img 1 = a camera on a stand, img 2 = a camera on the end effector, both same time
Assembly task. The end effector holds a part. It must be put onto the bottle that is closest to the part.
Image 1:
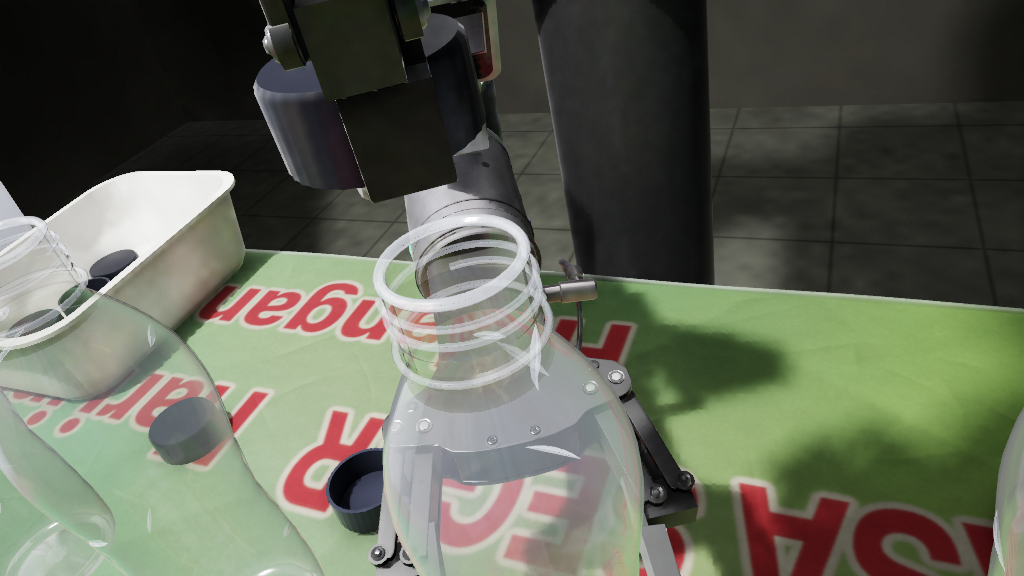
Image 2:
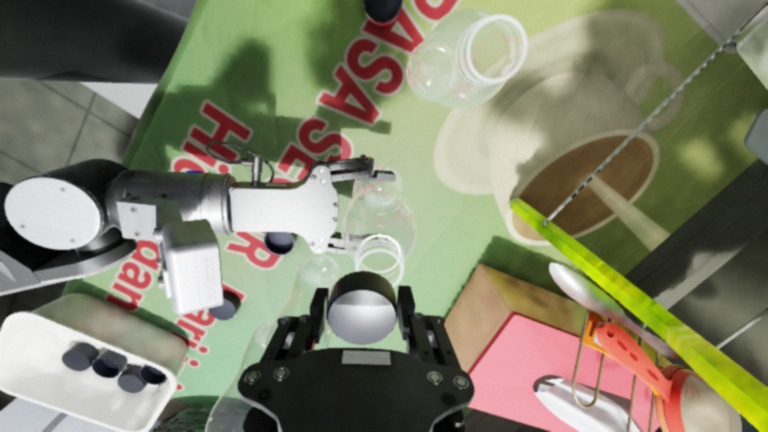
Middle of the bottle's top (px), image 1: [449, 254]
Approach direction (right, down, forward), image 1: [0.19, 0.79, 0.58]
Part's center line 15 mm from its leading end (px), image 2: [362, 315]
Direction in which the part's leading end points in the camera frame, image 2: [-0.03, -0.37, 0.93]

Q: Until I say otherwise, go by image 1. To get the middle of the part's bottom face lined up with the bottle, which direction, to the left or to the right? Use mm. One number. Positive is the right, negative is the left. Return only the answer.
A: 5.2

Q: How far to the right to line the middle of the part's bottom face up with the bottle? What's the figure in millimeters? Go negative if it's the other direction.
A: 5.2
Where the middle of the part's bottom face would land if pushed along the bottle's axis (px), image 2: [364, 278]
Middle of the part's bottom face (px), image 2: [363, 299]

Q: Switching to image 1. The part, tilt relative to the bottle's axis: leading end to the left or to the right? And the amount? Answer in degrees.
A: Right, 1°

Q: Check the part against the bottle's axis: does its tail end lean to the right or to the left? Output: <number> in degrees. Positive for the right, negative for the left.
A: -1
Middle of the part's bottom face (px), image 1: [386, 137]
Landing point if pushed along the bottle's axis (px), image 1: [418, 237]
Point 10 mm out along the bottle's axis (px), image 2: [379, 279]

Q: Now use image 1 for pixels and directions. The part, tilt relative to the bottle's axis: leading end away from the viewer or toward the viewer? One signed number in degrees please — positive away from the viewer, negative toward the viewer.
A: 0
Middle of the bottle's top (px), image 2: [379, 271]

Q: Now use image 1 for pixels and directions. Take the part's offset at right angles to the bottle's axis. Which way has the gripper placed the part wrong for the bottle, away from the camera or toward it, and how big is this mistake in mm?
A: Away from the camera, 10.4 mm.

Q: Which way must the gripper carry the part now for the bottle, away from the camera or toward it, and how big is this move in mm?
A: Toward the camera, 10.4 mm.
